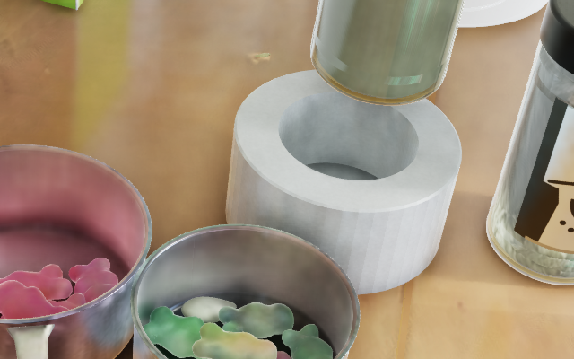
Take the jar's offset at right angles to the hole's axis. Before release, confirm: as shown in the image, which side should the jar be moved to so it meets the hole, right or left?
Left

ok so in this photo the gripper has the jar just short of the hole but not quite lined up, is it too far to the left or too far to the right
too far to the right

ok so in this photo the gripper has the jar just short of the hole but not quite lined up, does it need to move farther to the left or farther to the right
farther to the left

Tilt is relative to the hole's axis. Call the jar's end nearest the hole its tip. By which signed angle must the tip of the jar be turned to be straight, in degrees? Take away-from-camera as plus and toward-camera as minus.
-3.6°

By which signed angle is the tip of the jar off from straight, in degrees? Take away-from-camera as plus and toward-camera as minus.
+3.6°

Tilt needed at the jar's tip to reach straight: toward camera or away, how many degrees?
Toward, 3.6°

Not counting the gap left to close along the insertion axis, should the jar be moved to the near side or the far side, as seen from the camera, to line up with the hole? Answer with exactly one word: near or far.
near

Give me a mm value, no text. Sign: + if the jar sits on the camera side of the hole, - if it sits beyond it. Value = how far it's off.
-21.1
